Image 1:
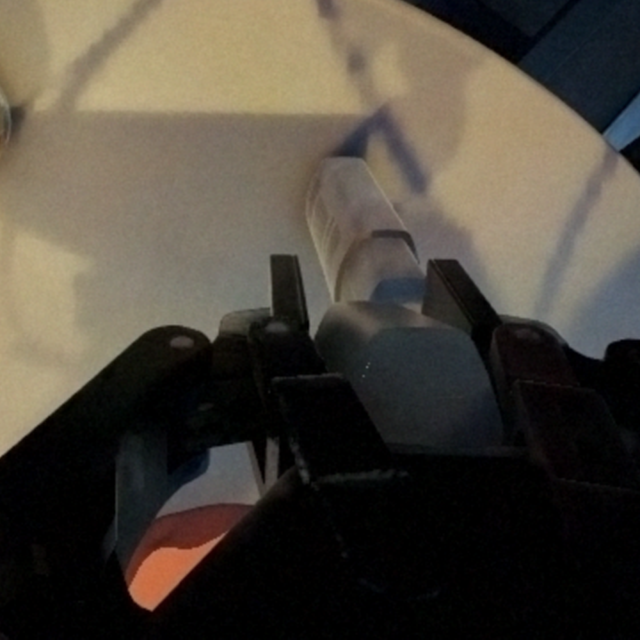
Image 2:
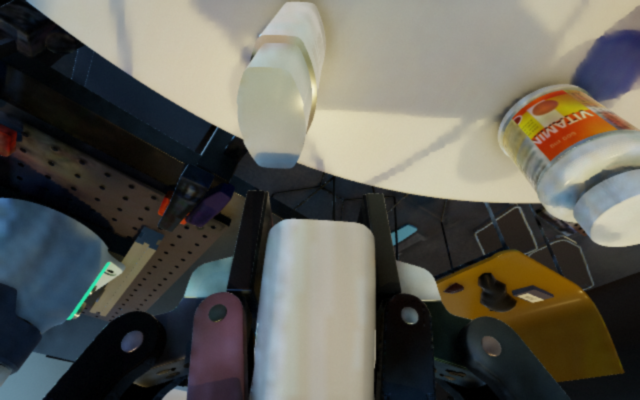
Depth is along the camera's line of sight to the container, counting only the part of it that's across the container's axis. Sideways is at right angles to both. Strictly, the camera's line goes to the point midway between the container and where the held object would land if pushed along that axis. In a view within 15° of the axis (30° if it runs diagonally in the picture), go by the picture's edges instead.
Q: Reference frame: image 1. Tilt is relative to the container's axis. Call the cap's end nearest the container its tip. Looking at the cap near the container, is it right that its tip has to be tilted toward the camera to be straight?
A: Yes
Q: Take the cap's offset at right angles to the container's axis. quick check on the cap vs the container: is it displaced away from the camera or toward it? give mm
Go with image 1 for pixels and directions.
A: toward the camera, 19 mm
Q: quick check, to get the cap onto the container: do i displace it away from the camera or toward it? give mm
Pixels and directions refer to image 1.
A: away from the camera, 19 mm
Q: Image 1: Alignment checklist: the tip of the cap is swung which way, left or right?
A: left
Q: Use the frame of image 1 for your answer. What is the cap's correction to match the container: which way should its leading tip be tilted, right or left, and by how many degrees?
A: Right, 10 degrees
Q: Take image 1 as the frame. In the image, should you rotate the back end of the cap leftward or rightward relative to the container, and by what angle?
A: Leftward, 10°
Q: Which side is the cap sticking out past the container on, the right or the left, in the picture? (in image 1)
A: left
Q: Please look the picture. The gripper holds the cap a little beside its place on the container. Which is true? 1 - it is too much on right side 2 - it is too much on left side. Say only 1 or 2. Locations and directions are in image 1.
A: 2
